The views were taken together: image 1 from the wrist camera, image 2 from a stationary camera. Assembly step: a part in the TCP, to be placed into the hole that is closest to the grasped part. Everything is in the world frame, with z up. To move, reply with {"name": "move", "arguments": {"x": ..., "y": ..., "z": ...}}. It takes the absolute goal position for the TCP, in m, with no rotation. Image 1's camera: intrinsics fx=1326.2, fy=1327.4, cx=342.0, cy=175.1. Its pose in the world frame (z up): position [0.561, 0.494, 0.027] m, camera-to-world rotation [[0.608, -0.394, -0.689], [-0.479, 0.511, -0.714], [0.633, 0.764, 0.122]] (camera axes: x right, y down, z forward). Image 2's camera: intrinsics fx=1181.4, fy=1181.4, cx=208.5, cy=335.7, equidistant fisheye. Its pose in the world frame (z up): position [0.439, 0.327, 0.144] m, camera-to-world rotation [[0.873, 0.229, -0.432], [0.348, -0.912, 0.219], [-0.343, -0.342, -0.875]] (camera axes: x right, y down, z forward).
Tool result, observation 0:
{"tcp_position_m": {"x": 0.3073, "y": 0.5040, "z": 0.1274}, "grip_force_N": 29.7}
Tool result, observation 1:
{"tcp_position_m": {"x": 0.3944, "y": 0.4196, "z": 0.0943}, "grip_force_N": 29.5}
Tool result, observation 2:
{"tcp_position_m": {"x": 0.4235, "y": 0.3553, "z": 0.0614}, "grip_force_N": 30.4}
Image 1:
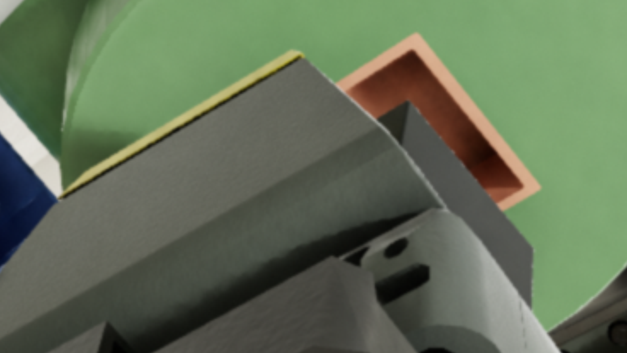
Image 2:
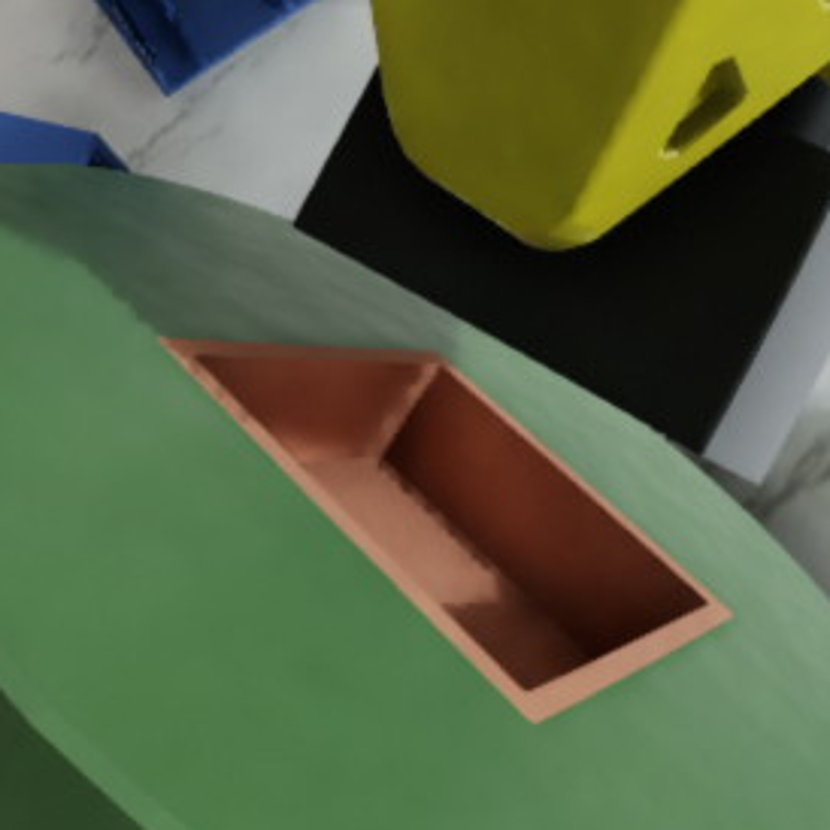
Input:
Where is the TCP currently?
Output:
{"x": 0.4235, "y": 0.3553, "z": 0.0614}

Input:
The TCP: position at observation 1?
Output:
{"x": 0.3944, "y": 0.4196, "z": 0.0943}

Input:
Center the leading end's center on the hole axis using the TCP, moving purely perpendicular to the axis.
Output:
{"name": "move", "arguments": {"x": 0.4239, "y": 0.3551, "z": 0.0615}}
